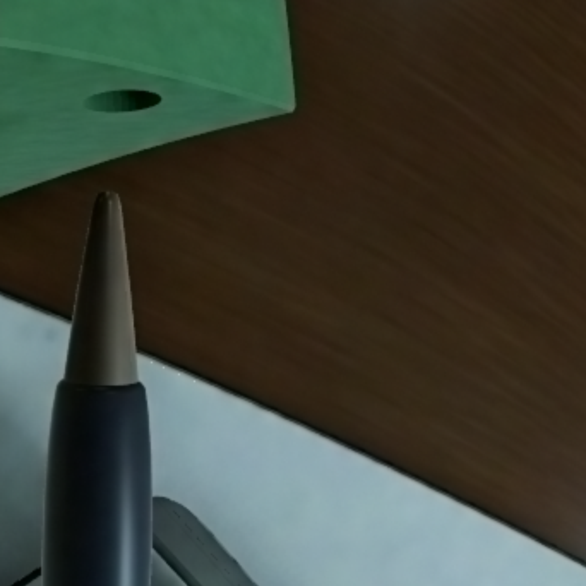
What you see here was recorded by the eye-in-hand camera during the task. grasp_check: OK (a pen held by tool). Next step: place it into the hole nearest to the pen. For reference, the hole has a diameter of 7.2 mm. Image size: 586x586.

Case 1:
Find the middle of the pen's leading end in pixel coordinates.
[107, 190]
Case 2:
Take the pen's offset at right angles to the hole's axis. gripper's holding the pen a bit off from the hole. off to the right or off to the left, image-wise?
to the left
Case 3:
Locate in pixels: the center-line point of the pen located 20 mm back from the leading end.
[96, 418]
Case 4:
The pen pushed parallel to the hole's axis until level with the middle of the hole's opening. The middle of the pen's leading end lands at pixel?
[102, 94]
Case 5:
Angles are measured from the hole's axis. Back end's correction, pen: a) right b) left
a
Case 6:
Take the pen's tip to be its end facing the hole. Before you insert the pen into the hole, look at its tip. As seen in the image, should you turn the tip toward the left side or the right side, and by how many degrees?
The left side, 7 degrees
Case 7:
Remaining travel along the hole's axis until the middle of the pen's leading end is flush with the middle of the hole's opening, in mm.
8.8 mm
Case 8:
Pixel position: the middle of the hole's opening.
[121, 101]
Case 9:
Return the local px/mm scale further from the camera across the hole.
3.0
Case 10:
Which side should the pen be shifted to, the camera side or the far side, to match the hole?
The far side, 2.6 mm.
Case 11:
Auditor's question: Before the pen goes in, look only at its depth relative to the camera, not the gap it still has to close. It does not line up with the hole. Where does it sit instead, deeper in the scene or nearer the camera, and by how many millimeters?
Nearer the camera, 2.6 mm
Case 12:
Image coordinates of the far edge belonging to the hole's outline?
[121, 112]
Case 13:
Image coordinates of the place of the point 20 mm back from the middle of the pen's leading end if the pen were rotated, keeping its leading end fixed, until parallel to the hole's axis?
[122, 418]
